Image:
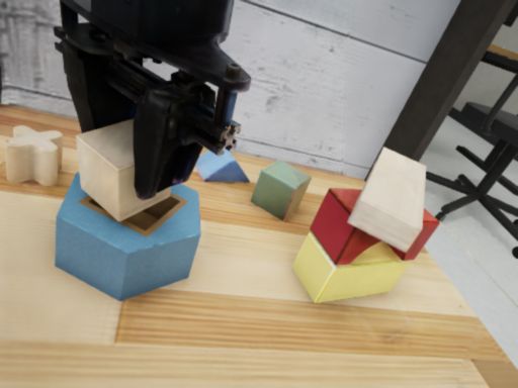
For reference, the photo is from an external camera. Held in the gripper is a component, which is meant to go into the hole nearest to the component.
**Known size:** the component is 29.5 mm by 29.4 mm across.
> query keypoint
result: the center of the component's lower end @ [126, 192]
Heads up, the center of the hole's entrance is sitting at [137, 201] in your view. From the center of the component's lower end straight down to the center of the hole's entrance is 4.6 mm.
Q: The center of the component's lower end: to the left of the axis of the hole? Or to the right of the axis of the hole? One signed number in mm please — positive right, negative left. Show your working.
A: Bottom at [126, 192], hole at [137, 201]
Gap along the axis ≈ 4.6 mm
Pushed straight in, it lands at [125, 200]
Its miss has a component of 11.5 px left
Scale that way ≈ 2.14 px/mm
Offset = 11.5 / 2.14 = 5.4 mm
=> -5.4
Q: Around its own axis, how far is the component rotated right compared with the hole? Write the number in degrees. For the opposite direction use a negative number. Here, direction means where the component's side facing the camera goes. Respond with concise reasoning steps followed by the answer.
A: Across its bottom, its midline runs from [99, 205] to [151, 181]
Matched to the hole, that would run from [105, 209] to [145, 178]
So it's rolled about 17° left
=> -17
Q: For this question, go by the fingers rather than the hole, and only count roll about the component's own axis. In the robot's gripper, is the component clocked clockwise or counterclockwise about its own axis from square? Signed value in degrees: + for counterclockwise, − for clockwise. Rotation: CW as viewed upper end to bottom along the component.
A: -1
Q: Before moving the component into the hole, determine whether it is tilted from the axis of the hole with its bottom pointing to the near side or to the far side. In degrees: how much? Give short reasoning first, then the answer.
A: If it were straight, the component would be seen about 55° from end-on
It's seen about 49° from end-on
Its upper end leans 55 - 49 = 6° to the near side, so its bottom points to the far side
=> 6° to the far side
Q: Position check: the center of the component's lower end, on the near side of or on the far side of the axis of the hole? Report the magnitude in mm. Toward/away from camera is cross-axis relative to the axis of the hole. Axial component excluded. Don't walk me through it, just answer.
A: 0.2 mm to the near side
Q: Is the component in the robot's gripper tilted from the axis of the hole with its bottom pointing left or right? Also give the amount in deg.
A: 6° right
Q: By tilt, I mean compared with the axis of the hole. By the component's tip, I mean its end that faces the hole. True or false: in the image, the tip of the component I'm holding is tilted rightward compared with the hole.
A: True
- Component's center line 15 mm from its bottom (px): [126, 168]
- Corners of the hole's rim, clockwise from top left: [87, 201], [130, 176], [180, 201], [145, 230]
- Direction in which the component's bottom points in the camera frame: [-0.22, 0.76, 0.62]
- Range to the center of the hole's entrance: 19.0 cm
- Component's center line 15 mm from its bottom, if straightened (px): [130, 166]
